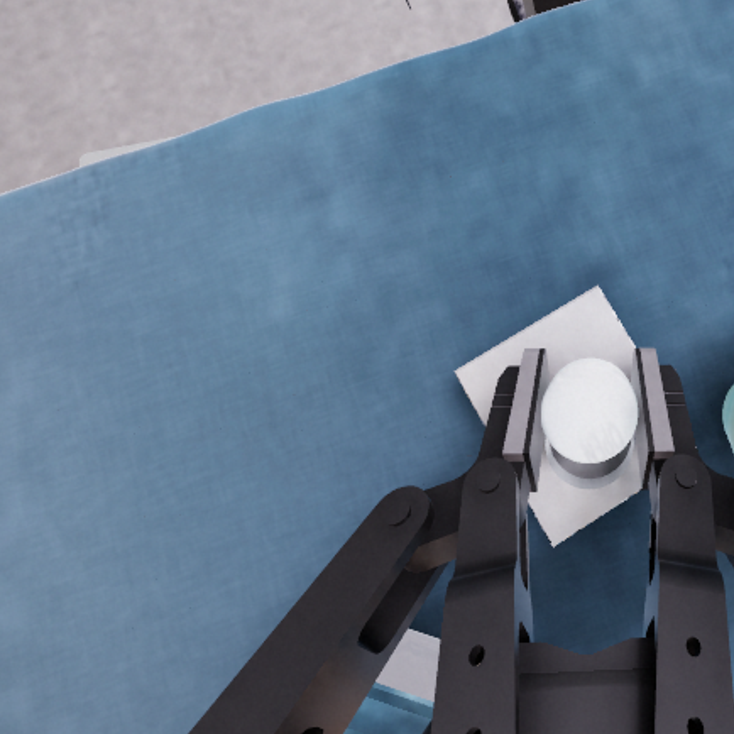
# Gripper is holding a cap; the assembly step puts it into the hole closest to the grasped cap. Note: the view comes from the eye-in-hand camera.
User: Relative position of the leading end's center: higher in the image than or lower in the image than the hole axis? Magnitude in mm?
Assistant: higher, 17.7 mm

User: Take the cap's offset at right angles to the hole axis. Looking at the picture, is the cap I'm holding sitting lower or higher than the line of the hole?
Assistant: higher

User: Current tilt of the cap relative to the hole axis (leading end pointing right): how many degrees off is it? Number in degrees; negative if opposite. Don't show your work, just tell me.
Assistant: -1

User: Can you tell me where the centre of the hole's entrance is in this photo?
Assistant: (589, 443)

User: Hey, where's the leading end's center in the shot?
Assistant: (590, 402)

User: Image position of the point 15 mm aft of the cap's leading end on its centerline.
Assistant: (589, 412)

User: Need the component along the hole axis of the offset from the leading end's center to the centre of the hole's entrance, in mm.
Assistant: 14.0 mm

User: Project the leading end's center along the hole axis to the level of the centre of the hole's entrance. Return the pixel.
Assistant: (591, 395)

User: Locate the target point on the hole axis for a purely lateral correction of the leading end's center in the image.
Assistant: (588, 455)

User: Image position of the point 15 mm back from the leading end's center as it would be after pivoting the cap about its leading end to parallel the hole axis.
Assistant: (588, 412)
